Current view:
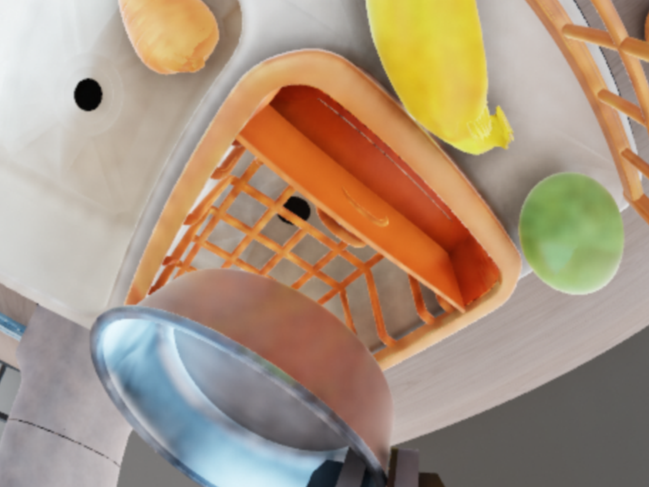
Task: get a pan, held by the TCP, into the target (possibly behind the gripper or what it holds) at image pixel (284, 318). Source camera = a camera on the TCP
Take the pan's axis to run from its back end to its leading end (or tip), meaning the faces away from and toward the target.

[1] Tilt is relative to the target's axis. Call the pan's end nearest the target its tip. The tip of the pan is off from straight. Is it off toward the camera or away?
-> away
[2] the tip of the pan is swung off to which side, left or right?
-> right
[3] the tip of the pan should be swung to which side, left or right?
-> left
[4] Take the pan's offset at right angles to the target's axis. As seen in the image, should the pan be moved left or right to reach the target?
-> Right
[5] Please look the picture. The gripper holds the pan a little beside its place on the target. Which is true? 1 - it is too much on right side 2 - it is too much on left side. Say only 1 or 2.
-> 2
